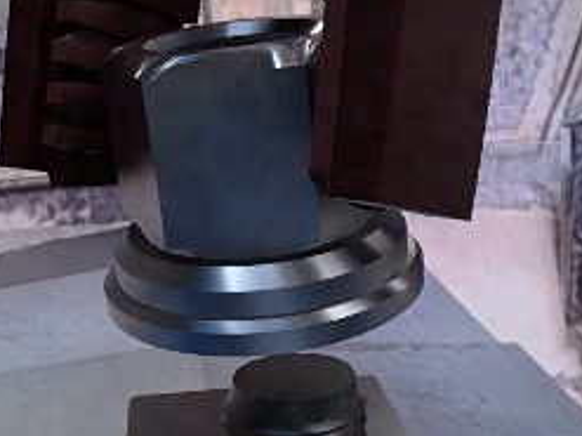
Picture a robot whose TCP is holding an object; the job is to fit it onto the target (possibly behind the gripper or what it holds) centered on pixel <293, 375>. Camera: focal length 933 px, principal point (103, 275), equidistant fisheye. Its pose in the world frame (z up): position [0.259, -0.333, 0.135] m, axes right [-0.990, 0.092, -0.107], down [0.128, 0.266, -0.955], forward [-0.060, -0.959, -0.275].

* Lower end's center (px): (264, 282)
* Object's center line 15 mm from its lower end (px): (248, 137)
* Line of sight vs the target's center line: 67 deg
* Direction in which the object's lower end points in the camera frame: [0.16, 0.92, 0.36]
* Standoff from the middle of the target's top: 9 mm
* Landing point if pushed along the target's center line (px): (269, 366)
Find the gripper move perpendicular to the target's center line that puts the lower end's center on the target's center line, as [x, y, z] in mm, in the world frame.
[-1.7, 3.1, 0.0]
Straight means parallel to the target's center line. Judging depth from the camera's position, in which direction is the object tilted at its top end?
Toward the camera's position
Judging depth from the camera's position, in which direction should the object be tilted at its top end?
Away from the camera's position
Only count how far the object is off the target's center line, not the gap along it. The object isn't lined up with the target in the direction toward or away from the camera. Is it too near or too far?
Too far
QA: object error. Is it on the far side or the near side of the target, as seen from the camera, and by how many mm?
Far side, 3 mm
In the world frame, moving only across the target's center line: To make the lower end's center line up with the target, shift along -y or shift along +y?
+y
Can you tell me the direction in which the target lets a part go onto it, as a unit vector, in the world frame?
[0.00, 0.00, -1.00]
